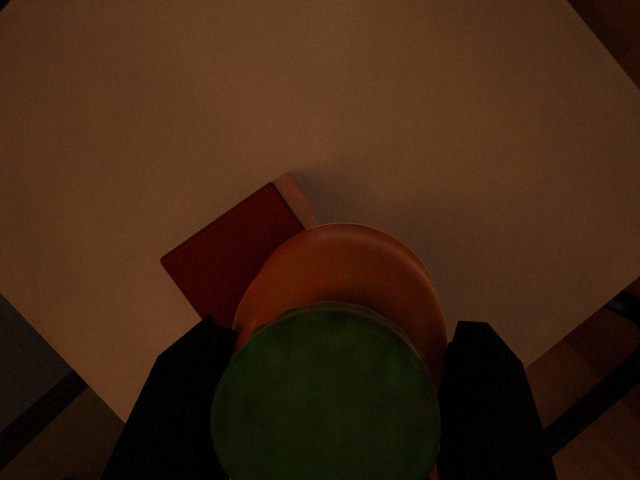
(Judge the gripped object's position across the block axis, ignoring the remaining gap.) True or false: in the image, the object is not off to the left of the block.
True
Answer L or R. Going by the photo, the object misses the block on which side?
R
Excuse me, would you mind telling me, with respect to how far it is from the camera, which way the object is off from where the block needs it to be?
Too near the camera
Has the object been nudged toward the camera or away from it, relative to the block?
Toward it
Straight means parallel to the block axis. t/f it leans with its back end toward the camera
false
